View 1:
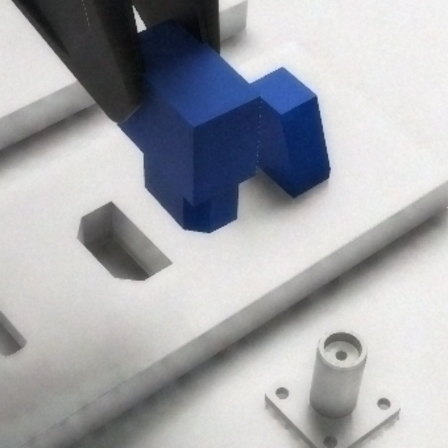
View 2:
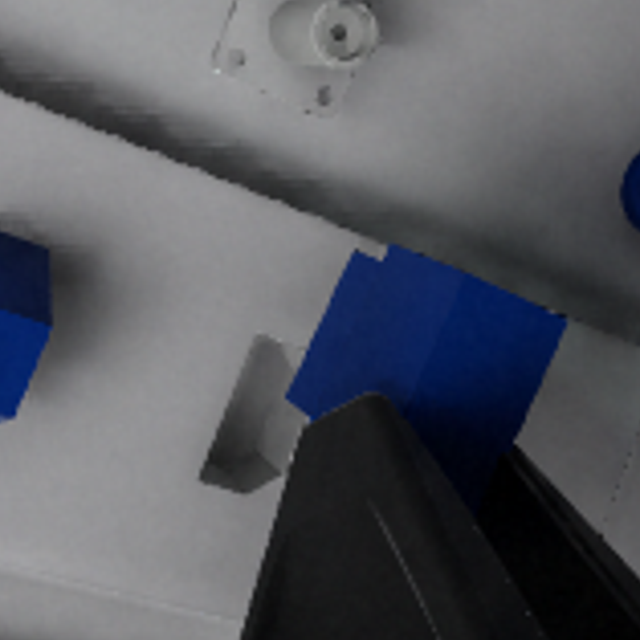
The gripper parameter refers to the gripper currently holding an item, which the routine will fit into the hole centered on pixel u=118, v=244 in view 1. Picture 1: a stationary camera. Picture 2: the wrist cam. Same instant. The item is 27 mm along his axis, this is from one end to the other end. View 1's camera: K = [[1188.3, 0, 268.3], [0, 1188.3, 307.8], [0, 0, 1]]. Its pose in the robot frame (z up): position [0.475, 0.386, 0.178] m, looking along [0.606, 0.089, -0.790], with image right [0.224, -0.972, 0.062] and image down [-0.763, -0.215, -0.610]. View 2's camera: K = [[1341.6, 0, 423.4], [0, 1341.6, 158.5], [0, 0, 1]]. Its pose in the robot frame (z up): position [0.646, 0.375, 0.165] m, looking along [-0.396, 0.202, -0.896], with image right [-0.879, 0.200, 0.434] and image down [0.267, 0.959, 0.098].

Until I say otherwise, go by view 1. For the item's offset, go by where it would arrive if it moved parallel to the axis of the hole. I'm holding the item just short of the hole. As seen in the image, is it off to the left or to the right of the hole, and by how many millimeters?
To the right, 11.5 mm

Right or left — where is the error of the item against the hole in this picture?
Right

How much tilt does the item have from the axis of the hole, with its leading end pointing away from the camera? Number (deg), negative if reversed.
-0.3

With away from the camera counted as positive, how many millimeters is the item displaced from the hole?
-9.3 mm

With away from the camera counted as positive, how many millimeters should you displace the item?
9.3 mm

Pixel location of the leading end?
(185, 197)

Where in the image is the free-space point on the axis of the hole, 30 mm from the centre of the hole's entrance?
(111, 121)

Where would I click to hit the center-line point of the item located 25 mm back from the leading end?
(185, 78)

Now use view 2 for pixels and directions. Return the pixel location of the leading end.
(352, 337)

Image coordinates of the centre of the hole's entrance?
(265, 418)

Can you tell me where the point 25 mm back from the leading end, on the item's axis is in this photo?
(461, 401)

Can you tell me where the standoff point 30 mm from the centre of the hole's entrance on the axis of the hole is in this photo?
(363, 499)

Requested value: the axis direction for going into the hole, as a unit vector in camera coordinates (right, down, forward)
[-0.43, -0.10, 0.90]

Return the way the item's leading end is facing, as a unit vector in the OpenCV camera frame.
[-0.43, -0.11, 0.90]

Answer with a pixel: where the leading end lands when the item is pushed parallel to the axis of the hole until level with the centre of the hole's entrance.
(281, 297)

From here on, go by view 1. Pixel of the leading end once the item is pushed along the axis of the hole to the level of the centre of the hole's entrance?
(184, 283)
